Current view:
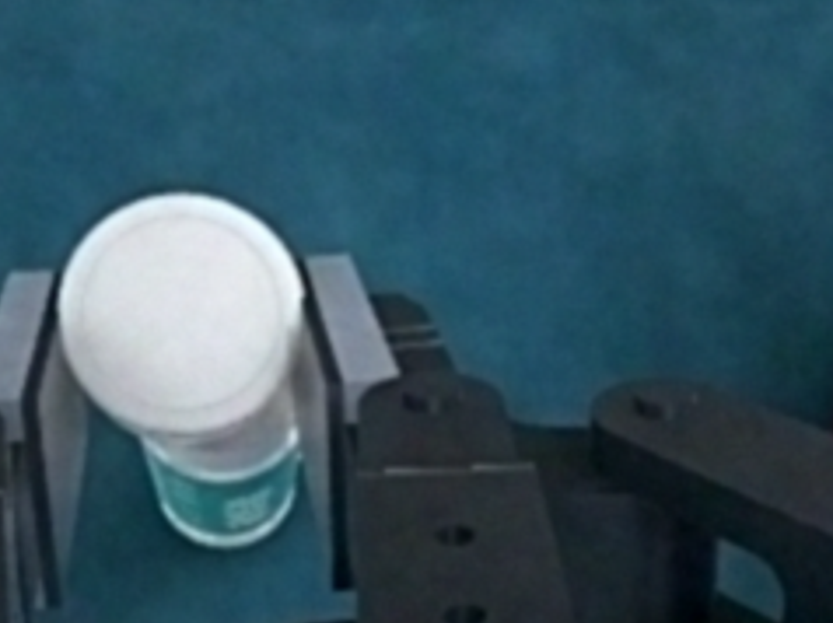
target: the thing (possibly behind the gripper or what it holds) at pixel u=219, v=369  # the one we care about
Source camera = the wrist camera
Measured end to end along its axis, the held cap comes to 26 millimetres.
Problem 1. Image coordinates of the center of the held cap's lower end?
(182, 341)

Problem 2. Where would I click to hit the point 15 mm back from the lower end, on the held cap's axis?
(182, 326)

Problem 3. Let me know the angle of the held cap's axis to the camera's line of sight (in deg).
7

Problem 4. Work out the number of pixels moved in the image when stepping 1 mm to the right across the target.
7.9

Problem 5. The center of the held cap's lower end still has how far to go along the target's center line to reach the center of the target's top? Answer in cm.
1.29 cm

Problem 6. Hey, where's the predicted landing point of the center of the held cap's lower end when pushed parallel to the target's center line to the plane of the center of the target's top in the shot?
(187, 369)

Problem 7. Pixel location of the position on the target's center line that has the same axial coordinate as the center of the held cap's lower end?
(216, 341)

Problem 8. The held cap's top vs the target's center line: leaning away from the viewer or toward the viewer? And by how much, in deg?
10 degrees toward

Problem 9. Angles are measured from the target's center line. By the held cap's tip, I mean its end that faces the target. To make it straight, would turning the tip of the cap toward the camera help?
Yes

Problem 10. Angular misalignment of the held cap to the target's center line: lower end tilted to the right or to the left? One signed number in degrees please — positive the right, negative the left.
-1

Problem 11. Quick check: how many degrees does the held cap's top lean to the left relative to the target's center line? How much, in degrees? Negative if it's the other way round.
-1

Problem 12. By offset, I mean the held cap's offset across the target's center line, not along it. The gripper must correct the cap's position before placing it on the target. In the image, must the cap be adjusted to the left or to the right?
To the right
